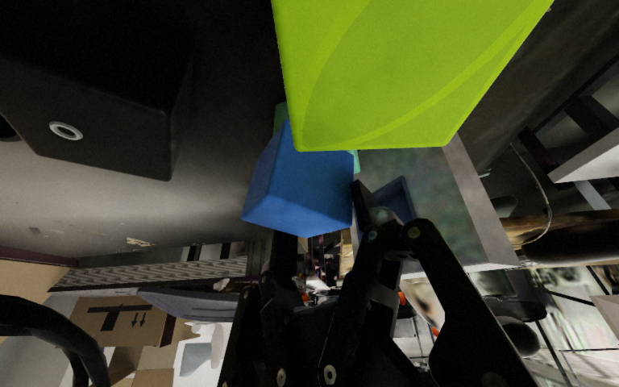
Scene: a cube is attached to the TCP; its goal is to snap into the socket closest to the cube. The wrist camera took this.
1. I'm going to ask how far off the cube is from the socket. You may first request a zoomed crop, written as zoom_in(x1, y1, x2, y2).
zoom_in(200, 40, 490, 330)
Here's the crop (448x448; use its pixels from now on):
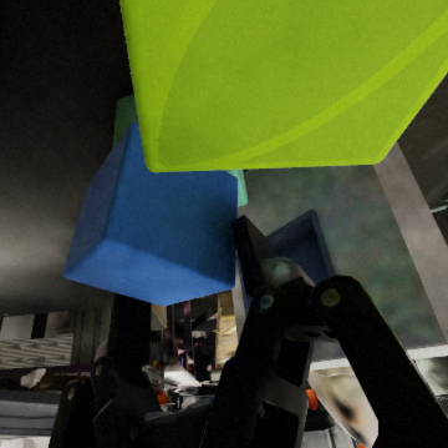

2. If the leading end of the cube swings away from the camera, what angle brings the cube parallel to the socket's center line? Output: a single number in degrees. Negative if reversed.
-1

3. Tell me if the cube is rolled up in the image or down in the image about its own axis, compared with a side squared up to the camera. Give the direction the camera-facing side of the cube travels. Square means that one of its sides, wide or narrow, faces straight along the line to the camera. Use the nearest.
up

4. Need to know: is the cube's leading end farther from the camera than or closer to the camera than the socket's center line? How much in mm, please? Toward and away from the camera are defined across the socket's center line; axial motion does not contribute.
closer, 1.4 mm

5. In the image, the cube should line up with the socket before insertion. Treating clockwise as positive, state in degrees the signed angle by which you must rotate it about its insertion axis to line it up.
-6°

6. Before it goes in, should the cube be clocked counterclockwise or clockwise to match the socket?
counterclockwise
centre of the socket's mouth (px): (280, 283)
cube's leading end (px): (199, 246)
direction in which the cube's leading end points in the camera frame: [0.85, 0.33, 0.41]
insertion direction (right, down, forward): [0.89, 0.20, 0.41]
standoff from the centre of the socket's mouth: 59.8 mm
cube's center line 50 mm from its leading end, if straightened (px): (104, 226)
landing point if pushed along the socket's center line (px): (285, 265)
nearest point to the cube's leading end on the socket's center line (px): (194, 267)
